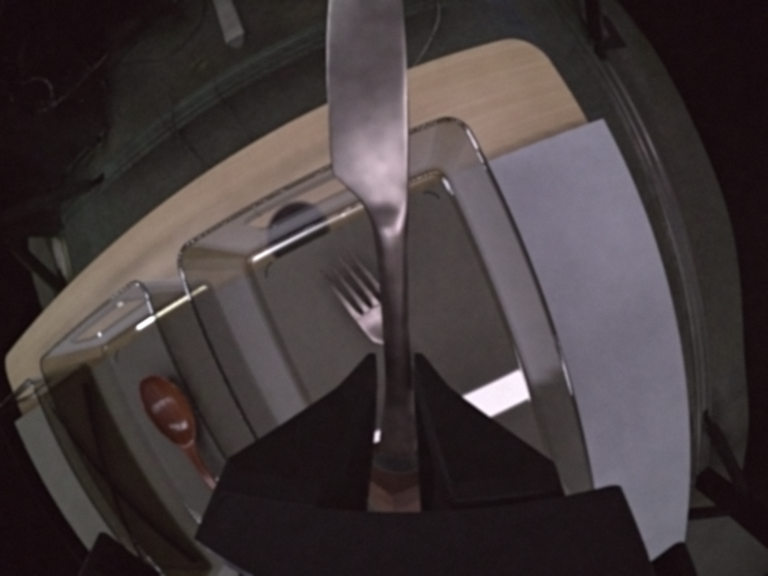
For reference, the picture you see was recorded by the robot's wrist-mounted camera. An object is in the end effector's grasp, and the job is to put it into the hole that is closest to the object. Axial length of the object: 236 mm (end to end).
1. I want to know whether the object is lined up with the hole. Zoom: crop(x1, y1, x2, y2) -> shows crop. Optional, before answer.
crop(330, 360, 470, 500)
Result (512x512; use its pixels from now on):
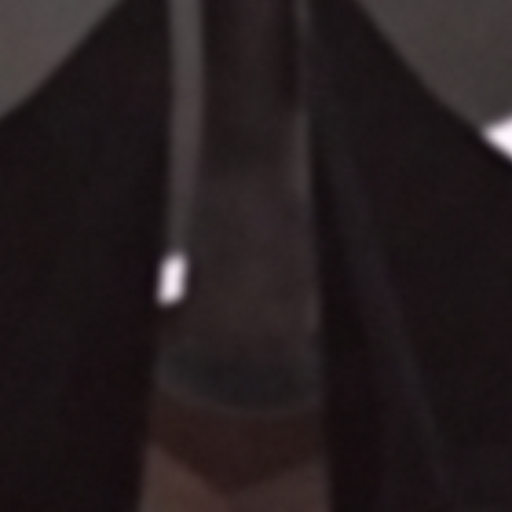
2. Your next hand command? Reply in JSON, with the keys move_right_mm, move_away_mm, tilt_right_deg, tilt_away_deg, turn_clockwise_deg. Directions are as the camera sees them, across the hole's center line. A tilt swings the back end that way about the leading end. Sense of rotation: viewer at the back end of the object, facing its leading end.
{"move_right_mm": -0.5, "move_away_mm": -2.9, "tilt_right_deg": -1, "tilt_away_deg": -5, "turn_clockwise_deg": 0}
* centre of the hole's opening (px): [243, 375]
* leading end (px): [245, 356]
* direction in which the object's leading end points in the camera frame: [0.05, 0.86, 0.51]
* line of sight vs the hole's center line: 25°
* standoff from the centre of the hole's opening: 0.0 mm
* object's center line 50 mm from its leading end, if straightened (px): [227, 153]
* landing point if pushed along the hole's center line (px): [245, 356]
